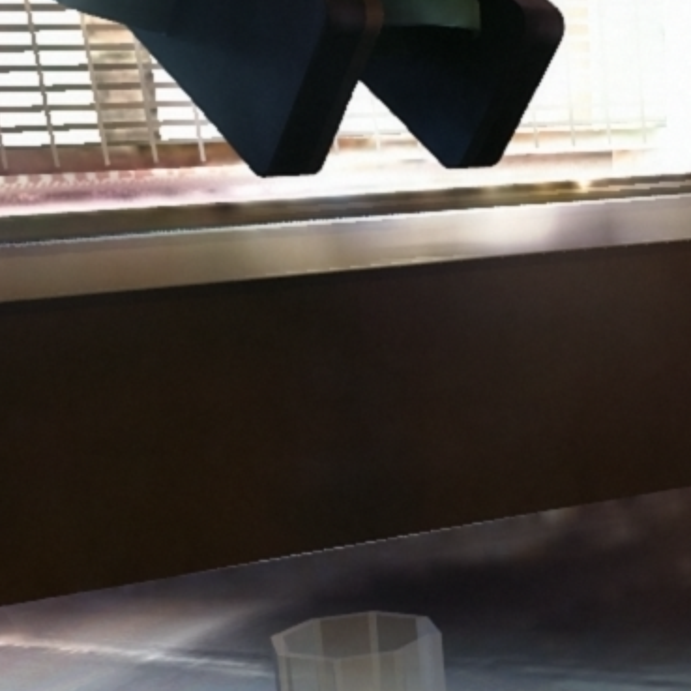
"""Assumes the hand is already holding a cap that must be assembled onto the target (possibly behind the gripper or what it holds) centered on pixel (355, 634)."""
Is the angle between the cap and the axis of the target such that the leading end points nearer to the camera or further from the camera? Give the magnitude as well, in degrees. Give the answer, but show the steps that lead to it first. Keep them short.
If it were straight, the cap would be seen about 98° from end-on
It's seen about 98° from end-on
Its tail end leans 98 - 98 = 0°
Final answer: 0°
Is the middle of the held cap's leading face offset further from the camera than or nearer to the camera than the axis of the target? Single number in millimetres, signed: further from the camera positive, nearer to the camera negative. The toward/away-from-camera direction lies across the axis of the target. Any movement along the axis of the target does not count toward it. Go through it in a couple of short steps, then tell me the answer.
Leading end at (373, 44), target at (355, 634)
Gap along the axis ≈ 66.6 mm
Pushed straight on, it lands at (418, 600)
Its miss has a component of 28.3 px further from the camera
Scale that way ≈ 2.21 px/mm
Offset = 28.3 / 2.21 = 12.8 mm
Final answer: 12.8
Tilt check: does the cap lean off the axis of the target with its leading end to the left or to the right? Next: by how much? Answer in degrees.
0°
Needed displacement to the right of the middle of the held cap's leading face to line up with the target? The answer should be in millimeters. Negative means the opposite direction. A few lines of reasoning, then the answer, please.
Leading end at (373, 44), target at (355, 634)
Gap along the axis ≈ 66.6 mm
Pushed straight on, it lands at (418, 600)
Its miss has a component of 65.9 px to the right
Scale that way ≈ 8.12 px/mm
Offset = 65.9 / 8.12 = 8.1 mm
Final answer: -8.1
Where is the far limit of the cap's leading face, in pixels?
(371, 59)
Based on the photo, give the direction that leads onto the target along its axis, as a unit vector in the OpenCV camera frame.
[0.07, 0.96, 0.25]
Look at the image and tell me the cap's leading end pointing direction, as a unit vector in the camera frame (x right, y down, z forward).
[0.08, 0.96, 0.26]
